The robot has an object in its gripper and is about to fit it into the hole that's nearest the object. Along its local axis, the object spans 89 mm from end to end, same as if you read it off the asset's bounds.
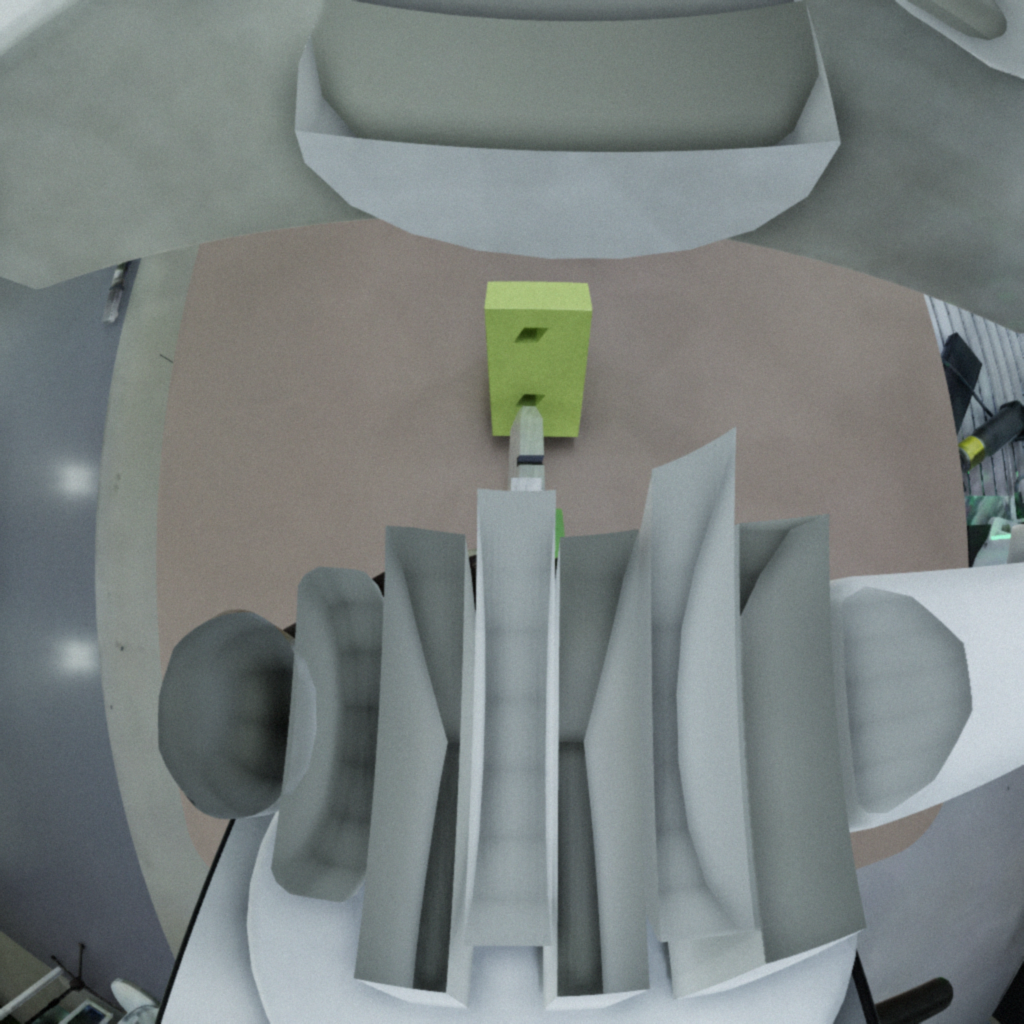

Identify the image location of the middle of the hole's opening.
x=529, y=400

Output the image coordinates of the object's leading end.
x=526, y=409

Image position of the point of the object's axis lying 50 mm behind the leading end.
x=525, y=481

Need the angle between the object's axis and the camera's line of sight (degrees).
37°

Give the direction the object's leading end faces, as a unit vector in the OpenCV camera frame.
[0.03, -0.75, 0.66]

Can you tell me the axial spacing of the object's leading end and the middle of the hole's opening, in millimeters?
11.4 mm

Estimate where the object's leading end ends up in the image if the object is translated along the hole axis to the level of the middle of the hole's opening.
x=526, y=393

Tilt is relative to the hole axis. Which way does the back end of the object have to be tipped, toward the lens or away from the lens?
Away from the lens

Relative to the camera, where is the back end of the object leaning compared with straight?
Toward the camera

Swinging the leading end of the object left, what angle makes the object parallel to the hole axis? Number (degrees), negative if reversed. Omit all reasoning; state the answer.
0

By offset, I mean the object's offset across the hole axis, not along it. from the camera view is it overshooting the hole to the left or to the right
to the left

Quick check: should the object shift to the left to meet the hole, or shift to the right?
It should shift to the right.

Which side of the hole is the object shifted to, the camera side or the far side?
The camera side, 4.9 mm.

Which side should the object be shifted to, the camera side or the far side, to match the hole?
The far side, 4.9 mm.
